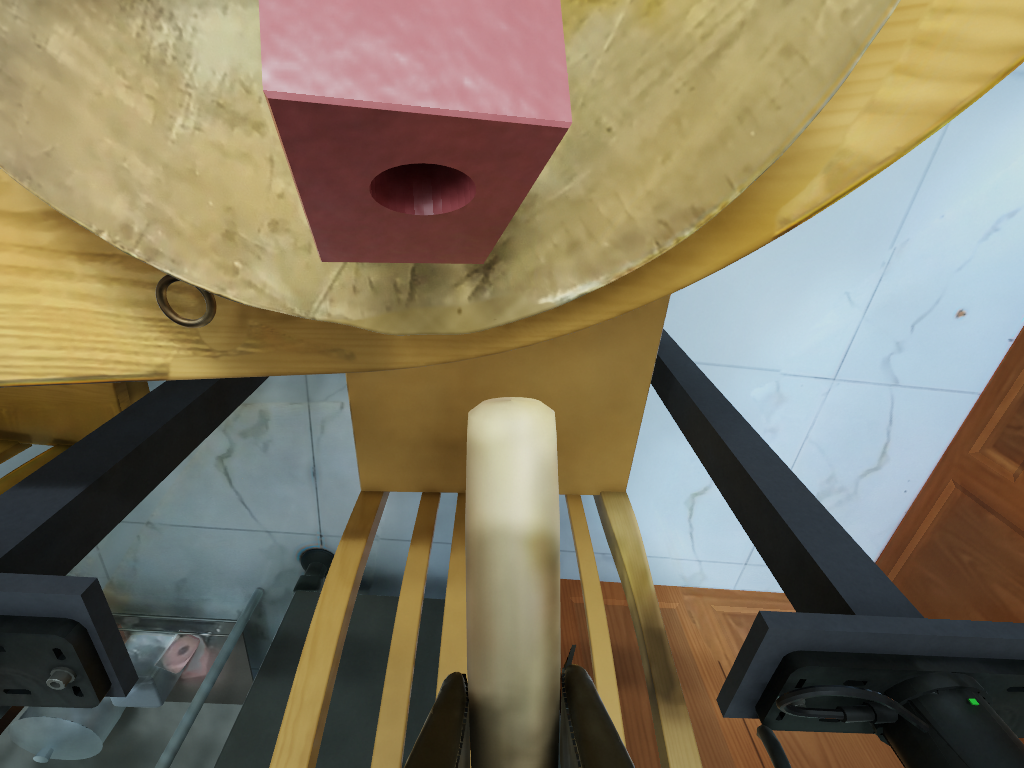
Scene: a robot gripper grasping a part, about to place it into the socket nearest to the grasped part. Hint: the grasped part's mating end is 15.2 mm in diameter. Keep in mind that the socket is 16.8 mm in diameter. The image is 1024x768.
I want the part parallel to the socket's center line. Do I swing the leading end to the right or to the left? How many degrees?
3° left
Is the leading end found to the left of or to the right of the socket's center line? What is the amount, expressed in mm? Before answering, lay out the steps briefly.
Leading end at [511, 400], socket at [424, 192]
Gap along the axis ≈ 34.6 mm
Pushed straight in, it lands at [493, 186]
Its miss has a component of 69.8 px to the right
Scale that way ≈ 6.24 px/mm
Offset = 69.8 / 6.24 = 11.2 mm
Final answer: 11.2 mm right
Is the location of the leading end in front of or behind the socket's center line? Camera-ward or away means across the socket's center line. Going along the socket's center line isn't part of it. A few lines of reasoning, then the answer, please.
Leading end at [511, 400], socket at [424, 192]
Gap along the axis ≈ 34.6 mm
Pushed straight in, it lands at [493, 186]
Its miss has a component of 3.0 px toward the viewer
Scale that way ≈ 3.08 px/mm
Offset = 3.0 / 3.08 = 1.0 mm
Final answer: In front
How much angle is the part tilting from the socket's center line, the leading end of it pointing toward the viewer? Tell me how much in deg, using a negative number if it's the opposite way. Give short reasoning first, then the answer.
Leading end at [511, 400]
50 mm back along its center line: [513, 682]
If it were straight, that would be at [539, 738]
The difference has a component of 47.7 px away from the viewer
At about 3.83 px/mm, that's 47.7 / 3.83 = 12.5 mm
Its back end leans asin(12.5 / 50) = 14° that way, so its leading end points toward the viewer
Final answer: 14
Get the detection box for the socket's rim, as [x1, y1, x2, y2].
[369, 163, 476, 215]
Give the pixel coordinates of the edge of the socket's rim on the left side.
[370, 194]
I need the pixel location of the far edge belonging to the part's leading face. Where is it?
[508, 393]
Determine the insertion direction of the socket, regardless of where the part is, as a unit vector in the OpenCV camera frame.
[-0.08, -0.99, 0.08]
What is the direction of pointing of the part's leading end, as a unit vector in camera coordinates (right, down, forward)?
[-0.01, -0.99, -0.17]
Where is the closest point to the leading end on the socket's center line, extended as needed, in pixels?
[439, 406]
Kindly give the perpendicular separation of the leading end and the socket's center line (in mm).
11.2
